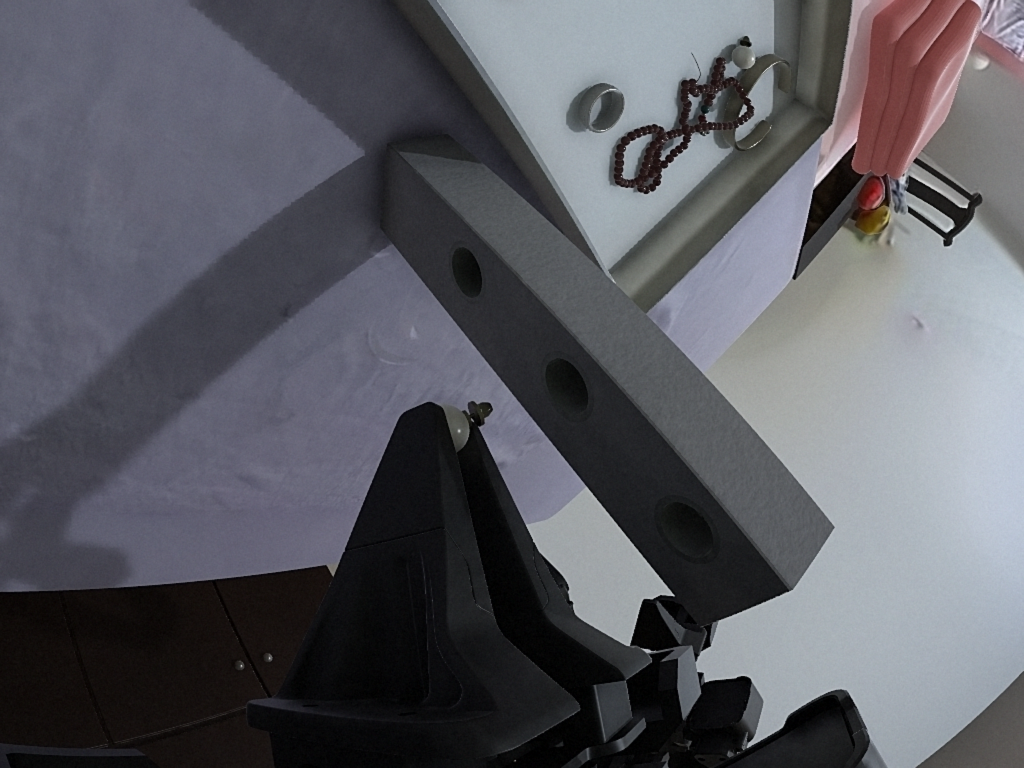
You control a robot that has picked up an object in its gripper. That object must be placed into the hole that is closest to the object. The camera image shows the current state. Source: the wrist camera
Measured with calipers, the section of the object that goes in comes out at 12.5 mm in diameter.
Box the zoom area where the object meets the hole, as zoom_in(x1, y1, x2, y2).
zoom_in(420, 260, 640, 480)
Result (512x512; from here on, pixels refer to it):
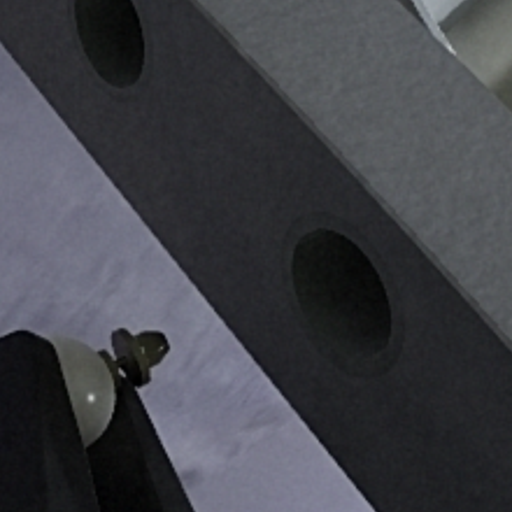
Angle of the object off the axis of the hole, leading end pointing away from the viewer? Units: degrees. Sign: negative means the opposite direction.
-8
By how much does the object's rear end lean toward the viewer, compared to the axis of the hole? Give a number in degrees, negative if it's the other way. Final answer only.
-8
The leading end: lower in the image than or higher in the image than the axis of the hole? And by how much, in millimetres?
4.1 mm higher
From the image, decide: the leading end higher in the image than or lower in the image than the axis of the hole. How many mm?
4.1 mm higher
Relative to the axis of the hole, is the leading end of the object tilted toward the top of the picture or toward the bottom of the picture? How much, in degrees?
0°
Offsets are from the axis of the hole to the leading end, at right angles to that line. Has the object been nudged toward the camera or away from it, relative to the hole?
Away from it
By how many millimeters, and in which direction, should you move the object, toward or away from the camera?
14.4 mm toward the camera
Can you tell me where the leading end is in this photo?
(165, 340)
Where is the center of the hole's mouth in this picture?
(339, 296)
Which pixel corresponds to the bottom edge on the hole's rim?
(371, 360)
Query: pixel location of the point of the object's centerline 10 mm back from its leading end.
(86, 379)
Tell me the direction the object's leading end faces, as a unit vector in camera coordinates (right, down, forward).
[0.83, -0.40, 0.38]
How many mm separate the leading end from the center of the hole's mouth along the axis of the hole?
13.3 mm
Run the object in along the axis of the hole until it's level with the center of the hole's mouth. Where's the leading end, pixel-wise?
(257, 295)
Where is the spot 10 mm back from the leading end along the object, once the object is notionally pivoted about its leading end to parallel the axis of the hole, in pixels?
(89, 377)
